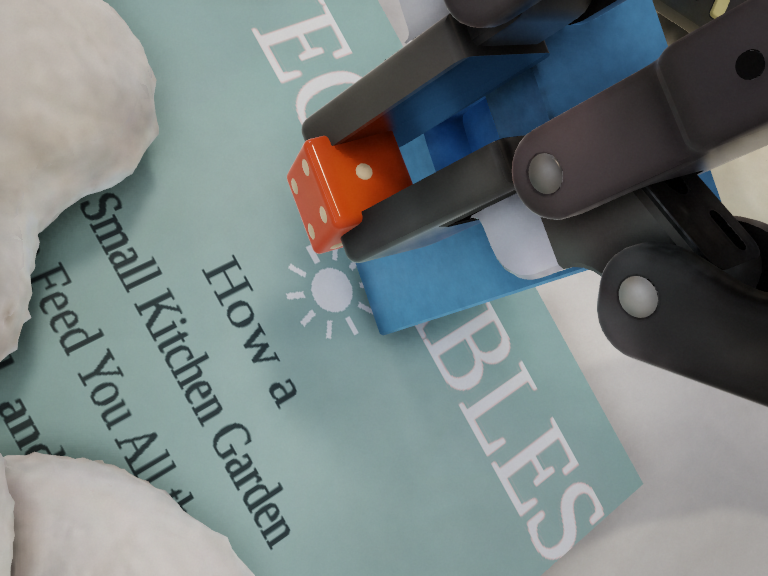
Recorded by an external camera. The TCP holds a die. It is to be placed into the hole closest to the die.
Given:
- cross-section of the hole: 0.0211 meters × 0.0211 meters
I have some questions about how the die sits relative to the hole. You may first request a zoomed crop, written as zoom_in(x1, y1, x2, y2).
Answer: zoom_in(230, 0, 580, 350)
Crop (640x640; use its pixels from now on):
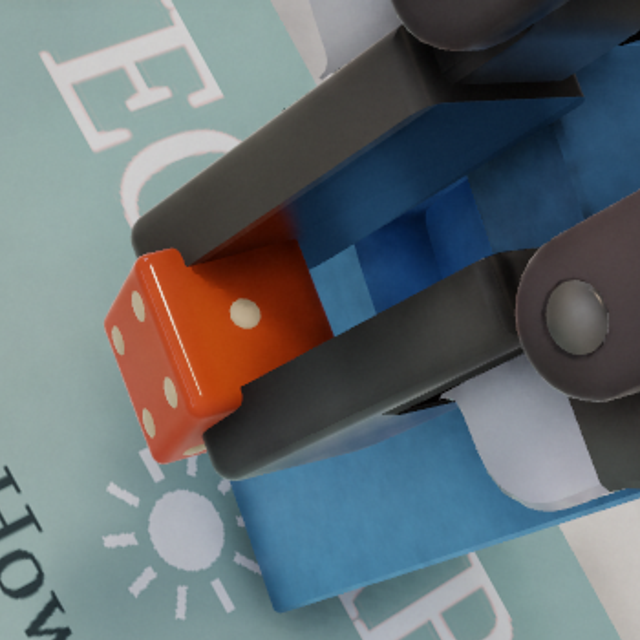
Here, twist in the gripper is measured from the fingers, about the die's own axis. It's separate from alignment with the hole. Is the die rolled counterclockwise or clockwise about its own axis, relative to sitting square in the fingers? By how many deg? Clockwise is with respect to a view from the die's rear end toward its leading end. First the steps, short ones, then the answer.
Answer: Across its leading end, its midline runs from (268, 250) to (327, 401)
Square in the fingers, that would run from (270, 248) to (324, 403)
So it's rolled about 5° counterclockwise
=> Counterclockwise, 5 deg
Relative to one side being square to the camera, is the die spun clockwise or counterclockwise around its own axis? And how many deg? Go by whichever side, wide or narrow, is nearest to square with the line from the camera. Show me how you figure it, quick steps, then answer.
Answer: Across its leading end, its midline runs from (268, 250) to (327, 401)
Square to the camera, that would run from (276, 244) to (318, 406)
So it's rolled about 16° counterclockwise
=> Counterclockwise, 16 deg
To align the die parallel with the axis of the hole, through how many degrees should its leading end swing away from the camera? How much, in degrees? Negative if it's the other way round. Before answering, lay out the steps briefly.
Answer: If it were straight, the die would be seen about 59° from end-on
It's seen about 66° from end-on
Its rear end leans 66 - 59 = 7° away from the camera, so its leading end points toward the camera
=> +7
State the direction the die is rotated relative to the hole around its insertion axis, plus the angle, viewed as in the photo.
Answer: counterclockwise, 6°
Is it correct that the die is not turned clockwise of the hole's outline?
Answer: Yes
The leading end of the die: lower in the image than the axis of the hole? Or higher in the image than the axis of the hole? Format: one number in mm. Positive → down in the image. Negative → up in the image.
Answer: +0.4
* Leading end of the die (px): (297, 325)
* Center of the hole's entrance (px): (433, 290)
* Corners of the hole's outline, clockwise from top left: (347, 225), (457, 145), (530, 363), (410, 420)
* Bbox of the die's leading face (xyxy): [245, 215, 355, 427]
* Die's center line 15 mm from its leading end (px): (148, 364)
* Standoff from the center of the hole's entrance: 15.7 mm
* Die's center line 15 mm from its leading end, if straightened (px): (154, 358)
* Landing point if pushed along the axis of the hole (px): (434, 294)
